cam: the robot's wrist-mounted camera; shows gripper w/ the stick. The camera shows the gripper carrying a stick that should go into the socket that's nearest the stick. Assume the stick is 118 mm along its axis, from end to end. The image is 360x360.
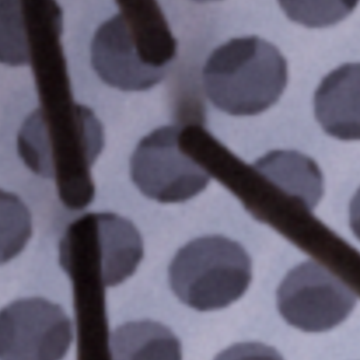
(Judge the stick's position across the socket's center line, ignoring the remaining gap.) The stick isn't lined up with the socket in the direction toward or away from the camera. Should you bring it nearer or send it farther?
Farther

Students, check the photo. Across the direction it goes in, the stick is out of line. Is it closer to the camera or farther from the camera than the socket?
Closer

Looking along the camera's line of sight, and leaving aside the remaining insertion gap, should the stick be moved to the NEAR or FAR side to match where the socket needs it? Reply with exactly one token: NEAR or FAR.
FAR

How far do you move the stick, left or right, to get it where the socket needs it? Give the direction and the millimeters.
2.5 mm left

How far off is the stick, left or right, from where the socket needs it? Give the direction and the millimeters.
2.5 mm right

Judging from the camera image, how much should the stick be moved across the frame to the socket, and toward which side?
2.5 mm toward the left

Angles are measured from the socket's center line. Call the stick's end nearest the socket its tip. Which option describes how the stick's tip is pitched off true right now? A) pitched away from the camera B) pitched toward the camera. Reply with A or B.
A

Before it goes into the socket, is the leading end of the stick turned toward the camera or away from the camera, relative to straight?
away

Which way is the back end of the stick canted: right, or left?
It's canted right.
